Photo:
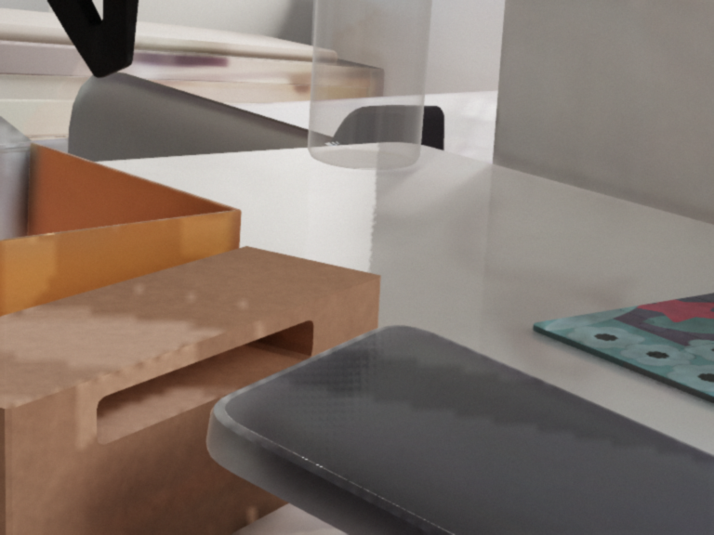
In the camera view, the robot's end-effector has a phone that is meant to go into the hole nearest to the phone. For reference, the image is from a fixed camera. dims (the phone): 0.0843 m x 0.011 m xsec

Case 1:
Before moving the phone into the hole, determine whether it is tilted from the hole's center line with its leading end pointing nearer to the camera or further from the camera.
nearer
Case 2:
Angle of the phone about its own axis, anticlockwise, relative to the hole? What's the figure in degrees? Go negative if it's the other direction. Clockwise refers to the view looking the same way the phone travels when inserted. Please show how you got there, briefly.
Across its leading end, its midline runs from (297, 395) to (303, 357)
Matched to the hole, that would run from (296, 395) to (304, 357)
So it's rolled about 2° anticlockwise
So: 2
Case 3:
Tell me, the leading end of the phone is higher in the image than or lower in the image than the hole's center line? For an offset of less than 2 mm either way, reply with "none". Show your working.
Leading end at (300, 376), hole at (215, 377)
Gap along the axis ≈ 26.1 mm
Pushed straight in, it lands at (214, 353)
Its miss has a component of 23.3 px toward the top of the picture
Scale that way ≈ 4.05 px/mm
Offset = 23.3 / 4.05 = 5.8 mm
So: higher
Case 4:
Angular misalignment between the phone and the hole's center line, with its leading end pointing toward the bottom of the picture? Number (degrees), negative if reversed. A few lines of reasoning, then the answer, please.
Leading end at (300, 376)
50 mm back along its center line: (478, 461)
If it were straight, that would be at (484, 426)
The difference has a component of 36.0 px toward the bottom of the picture
At about 4.53 px/mm, that's 36.0 / 4.53 = 7.9 mm
Its rear end leans asin(7.9 / 50) = 9° that way, so its leading end points toward the top of the picture
So: -9
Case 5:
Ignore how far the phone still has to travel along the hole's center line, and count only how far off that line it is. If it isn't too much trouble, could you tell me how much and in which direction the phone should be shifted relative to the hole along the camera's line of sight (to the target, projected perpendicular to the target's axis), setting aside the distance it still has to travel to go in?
2.9 mm away from the camera
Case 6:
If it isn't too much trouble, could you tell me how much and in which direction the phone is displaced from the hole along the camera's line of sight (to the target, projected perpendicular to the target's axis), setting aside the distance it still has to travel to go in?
2.9 mm toward the camera
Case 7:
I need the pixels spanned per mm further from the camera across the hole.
2.4
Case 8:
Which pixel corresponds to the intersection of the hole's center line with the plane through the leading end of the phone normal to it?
(300, 401)
